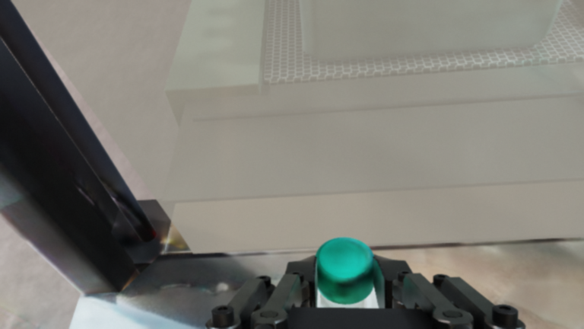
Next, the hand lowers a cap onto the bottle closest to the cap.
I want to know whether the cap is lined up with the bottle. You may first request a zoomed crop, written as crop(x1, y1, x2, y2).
crop(290, 220, 390, 320)
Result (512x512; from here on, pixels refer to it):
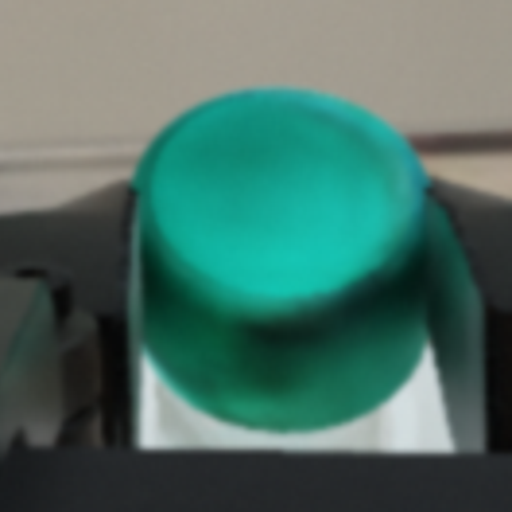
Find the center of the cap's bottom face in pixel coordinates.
[280, 307]
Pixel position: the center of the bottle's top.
[271, 350]
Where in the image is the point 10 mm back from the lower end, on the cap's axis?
[280, 242]
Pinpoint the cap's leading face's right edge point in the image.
[431, 312]
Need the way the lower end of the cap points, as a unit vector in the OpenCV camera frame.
[0.07, 0.80, 0.59]
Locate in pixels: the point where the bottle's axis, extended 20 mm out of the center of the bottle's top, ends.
[271, 259]
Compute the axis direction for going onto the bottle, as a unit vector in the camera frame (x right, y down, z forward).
[0.09, 0.66, 0.75]
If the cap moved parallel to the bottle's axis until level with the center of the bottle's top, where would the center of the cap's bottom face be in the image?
[279, 348]
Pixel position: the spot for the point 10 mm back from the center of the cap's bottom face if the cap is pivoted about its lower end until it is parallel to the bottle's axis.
[280, 260]
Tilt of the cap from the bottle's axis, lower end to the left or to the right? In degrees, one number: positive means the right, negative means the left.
-0.4
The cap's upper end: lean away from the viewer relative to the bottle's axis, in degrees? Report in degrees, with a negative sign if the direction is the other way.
12.0
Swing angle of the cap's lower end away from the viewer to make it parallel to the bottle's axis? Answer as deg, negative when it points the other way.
12.0
